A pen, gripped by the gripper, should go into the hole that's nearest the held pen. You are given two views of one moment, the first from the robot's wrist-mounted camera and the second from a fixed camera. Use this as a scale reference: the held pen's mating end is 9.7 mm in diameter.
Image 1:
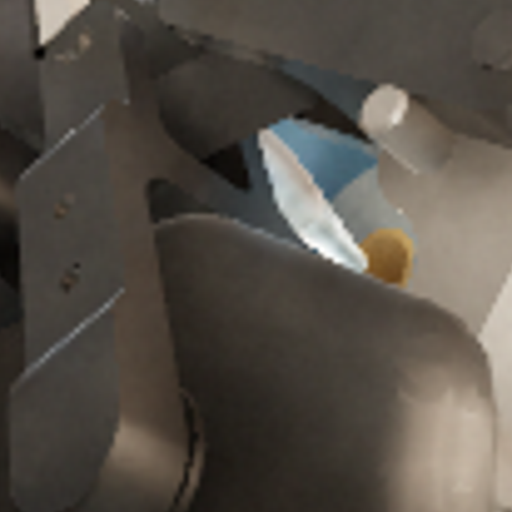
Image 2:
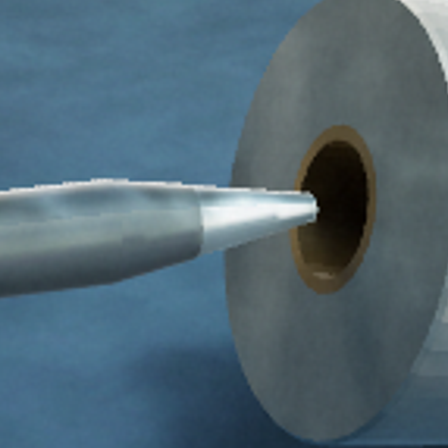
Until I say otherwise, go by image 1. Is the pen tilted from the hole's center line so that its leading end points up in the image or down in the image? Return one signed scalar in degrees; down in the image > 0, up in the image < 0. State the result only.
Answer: 6

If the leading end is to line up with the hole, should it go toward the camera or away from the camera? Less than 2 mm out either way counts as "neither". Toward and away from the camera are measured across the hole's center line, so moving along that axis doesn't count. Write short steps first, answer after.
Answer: Image 1: leading end at (361, 268), hole at (372, 275)
Image 2: leading end at (311, 207), hole at (331, 208)
Let g be the gap along the axis, d the offset away from image 1's camera, and s the offset downward in image 1
s ≈ 0.2 mm
In image 1 it looks 2.0 mm out along the axis: 0.81 g + 0.59 d = 2.0
In image 2 it looks 0.1 mm across the axis (down is positive): 1.0 d - 0.03 s = 0.1
Solving: g = 2.4 mm, d = 0.1 mm
Answer: neither

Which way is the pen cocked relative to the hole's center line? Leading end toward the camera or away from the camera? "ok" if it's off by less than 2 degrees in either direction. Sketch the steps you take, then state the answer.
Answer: Leading end at (361, 268)
10 mm back along its center line: (318, 225)
If it were straight, that would be at (318, 234)
The difference has a component of 6.8 px away from the camera
At about 3.63 px/mm, that's 6.8 / 3.63 = 1.9 mm
Its back end leans asin(1.9 / 10) = 11° that way, so its leading end points toward the camera
Answer: toward
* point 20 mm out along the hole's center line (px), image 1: (286, 206)
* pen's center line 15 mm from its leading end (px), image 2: (163, 225)
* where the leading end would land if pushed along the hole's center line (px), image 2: (332, 209)
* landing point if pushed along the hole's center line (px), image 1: (371, 276)
